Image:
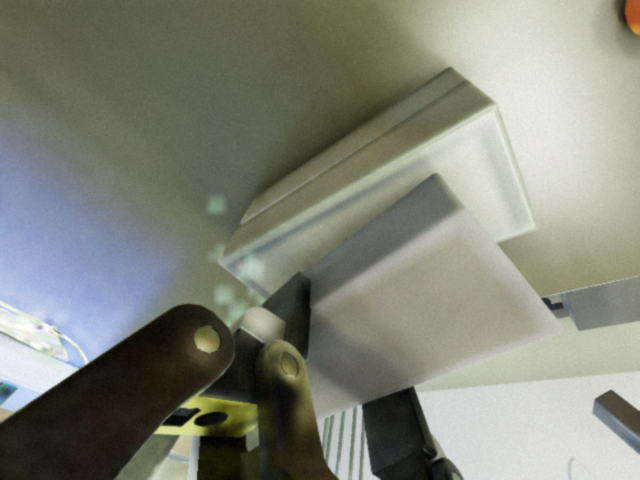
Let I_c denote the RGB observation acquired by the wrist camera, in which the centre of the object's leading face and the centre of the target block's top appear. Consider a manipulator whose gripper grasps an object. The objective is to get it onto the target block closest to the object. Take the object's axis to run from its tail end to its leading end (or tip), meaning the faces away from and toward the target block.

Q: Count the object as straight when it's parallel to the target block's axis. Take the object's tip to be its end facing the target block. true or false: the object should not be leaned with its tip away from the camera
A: true
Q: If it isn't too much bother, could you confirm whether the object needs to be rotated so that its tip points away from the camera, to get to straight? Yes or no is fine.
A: No
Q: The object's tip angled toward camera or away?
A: away
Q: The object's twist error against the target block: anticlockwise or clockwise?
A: The twist error is anticlockwise.
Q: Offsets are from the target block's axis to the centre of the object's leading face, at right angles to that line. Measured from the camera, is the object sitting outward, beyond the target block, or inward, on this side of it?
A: Outward
